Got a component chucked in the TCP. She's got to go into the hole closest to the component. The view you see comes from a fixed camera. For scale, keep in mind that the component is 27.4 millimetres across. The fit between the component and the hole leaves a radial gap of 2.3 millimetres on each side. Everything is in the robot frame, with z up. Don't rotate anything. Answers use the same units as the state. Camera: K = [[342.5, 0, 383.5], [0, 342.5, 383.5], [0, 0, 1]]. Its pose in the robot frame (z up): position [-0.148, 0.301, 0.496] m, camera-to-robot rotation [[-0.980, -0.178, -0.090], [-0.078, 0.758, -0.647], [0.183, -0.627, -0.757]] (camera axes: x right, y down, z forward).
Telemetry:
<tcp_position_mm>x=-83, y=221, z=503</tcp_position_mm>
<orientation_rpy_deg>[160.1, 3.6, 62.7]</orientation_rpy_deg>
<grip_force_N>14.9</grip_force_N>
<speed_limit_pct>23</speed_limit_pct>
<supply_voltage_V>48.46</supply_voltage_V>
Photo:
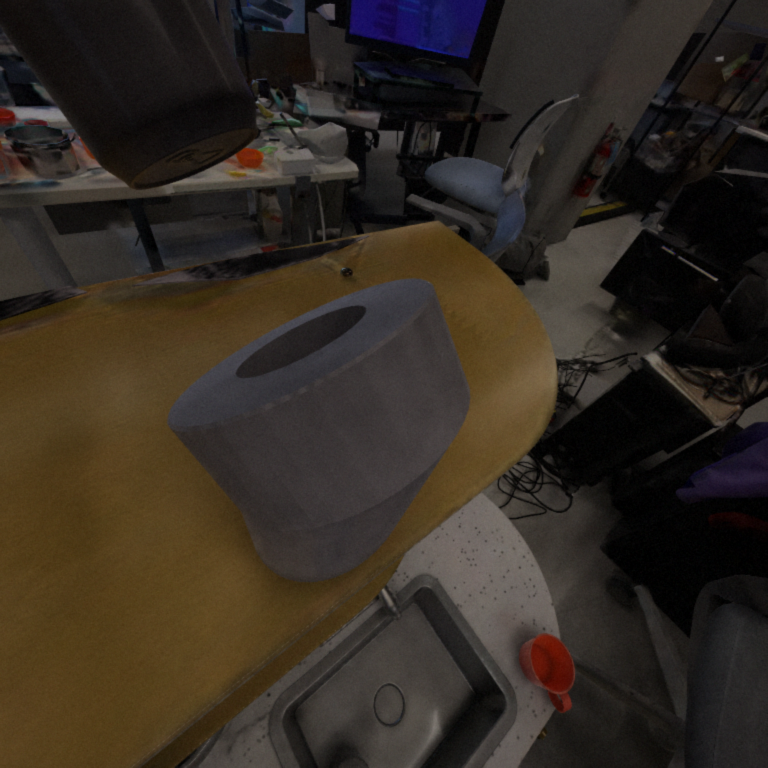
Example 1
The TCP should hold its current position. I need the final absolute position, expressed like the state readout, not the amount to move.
x=-83, y=221, z=503
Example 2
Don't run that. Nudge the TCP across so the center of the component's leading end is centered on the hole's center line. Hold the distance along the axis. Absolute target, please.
x=-83, y=219, z=502
